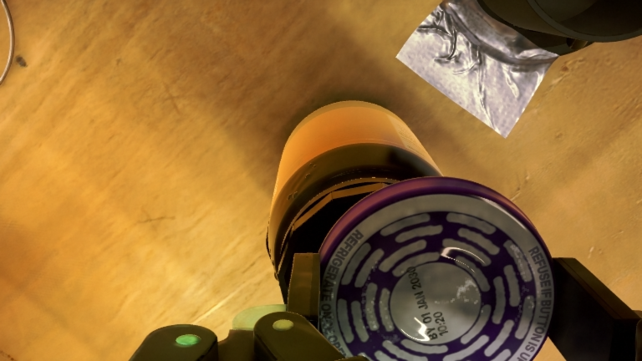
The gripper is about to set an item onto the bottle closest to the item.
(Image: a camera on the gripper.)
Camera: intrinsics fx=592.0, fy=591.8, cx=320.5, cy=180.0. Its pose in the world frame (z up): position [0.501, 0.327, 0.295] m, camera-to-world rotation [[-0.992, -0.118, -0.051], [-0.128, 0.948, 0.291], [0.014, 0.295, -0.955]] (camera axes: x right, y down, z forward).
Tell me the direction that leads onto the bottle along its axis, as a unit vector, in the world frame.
[0.00, 0.00, -1.00]
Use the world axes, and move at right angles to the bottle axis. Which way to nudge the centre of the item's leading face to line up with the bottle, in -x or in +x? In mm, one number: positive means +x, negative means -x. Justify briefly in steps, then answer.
Move right ≈ -14.6 mm, along [-0.91, -0.42, 0.00]
Move away from the camera ≈ 1.0 mm, along [-0.42, 0.91, 0.00]
x: -14.6 × -0.91 + 1.0 × -0.42 = 12.9 mm
Answer: 12.9
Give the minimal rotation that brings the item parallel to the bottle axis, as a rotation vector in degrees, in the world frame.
[-1, -1, 0]
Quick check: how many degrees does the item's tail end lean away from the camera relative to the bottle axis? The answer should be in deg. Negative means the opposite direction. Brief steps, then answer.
Leading end at [429, 290]
10 mm back along its center line: [436, 307]
If it were straight, that would be at [437, 308]
The difference has a component of 0.7 px towards the camera
At about 3.34 px/mm, that's 0.7 / 3.34 = 0.2 mm
Its tail end leans asin(0.2 / 10) = 1° that way, so its leading end points away from the camera
Answer: -1
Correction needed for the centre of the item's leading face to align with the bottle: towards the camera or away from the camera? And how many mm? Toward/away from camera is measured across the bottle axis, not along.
1.0 mm away
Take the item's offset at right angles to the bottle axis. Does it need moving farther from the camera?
Yes.
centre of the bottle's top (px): [375, 281]
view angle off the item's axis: 28°
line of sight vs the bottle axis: 27°
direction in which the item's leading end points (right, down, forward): [0.00, -0.28, 0.96]
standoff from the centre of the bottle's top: 16.1 mm
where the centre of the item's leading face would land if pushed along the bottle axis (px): [419, 265]
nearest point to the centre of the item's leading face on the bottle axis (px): [380, 307]
